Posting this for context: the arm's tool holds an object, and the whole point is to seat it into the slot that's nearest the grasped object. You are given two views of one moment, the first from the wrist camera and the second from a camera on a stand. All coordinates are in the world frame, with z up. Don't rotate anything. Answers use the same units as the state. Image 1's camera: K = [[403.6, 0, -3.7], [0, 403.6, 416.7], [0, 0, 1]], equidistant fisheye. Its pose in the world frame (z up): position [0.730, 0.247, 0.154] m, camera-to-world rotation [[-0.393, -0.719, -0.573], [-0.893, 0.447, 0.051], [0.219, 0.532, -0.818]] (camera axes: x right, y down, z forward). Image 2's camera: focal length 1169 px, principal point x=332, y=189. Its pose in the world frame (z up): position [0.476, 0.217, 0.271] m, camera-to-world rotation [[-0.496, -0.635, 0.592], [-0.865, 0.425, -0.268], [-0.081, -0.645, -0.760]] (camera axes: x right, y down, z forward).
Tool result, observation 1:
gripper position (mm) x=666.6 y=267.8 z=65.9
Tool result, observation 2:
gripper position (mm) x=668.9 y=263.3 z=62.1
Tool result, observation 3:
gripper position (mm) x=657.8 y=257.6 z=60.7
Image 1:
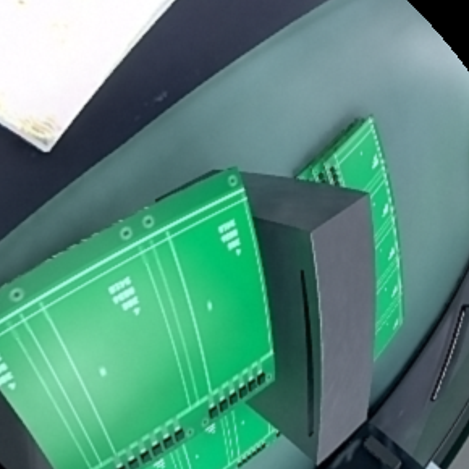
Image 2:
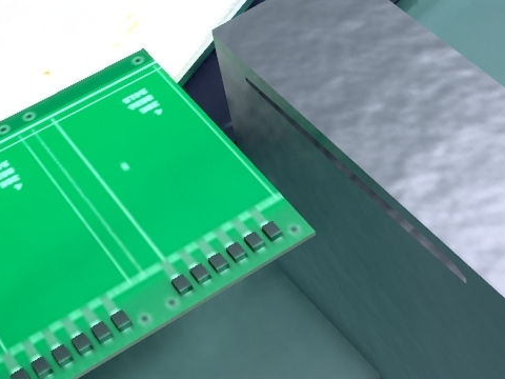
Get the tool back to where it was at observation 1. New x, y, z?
x=666.6 y=267.8 z=65.9

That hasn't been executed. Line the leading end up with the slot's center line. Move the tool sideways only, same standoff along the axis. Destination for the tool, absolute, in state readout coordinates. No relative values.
x=621.6 y=253.0 z=69.7
